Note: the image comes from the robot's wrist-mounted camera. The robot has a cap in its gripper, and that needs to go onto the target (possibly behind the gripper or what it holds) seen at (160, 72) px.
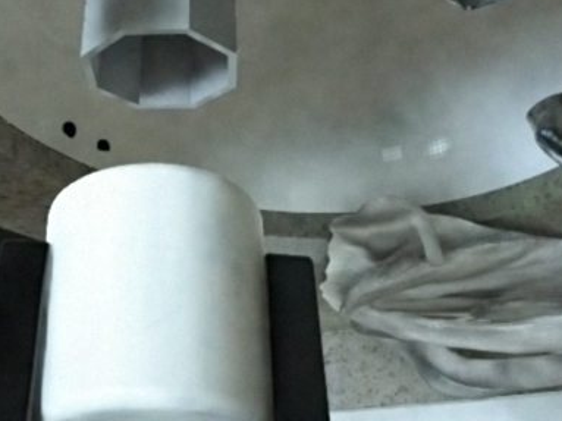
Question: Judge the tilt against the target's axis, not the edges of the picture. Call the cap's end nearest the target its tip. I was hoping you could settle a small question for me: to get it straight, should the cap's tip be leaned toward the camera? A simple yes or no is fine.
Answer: Yes
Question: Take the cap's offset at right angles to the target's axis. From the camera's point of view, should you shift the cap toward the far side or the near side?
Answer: The near side
